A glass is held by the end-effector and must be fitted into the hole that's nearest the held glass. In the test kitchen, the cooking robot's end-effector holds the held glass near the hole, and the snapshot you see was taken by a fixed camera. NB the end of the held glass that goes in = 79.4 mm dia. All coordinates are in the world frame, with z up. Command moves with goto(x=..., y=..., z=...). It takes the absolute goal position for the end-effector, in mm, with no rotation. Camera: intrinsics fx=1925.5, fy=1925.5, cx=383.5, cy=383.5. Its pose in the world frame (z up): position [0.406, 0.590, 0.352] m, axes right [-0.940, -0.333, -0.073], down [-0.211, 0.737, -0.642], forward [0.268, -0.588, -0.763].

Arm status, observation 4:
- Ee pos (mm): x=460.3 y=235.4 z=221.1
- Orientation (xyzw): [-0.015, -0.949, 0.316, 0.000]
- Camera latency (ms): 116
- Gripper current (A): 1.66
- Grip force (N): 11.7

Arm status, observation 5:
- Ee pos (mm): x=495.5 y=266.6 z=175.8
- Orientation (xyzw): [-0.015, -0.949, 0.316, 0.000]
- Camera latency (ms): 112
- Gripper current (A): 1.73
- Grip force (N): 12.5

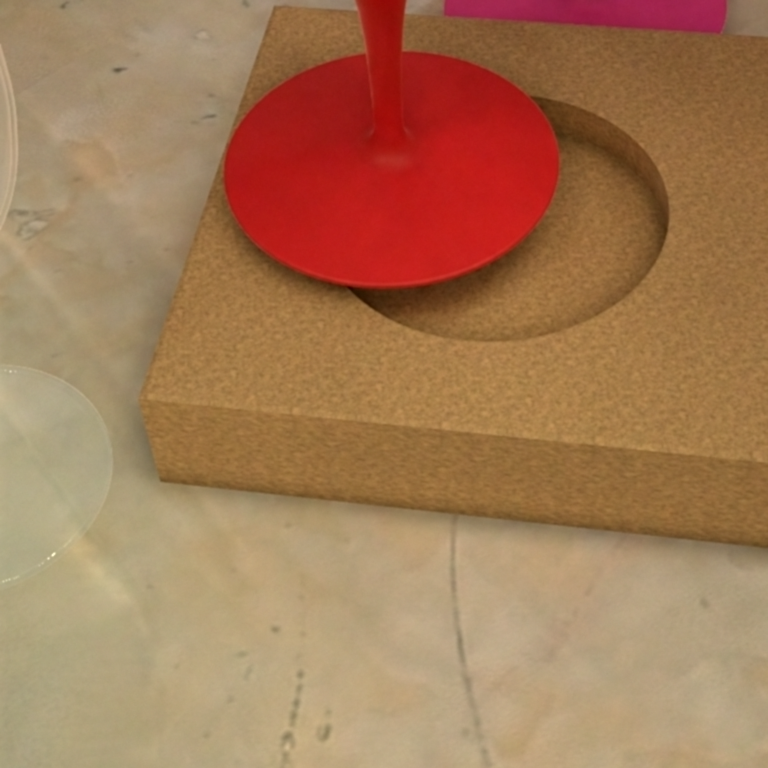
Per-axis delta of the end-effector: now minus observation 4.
x=35.2 y=31.2 z=-45.3
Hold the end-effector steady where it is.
goto(x=495.5, y=266.6, z=175.8)
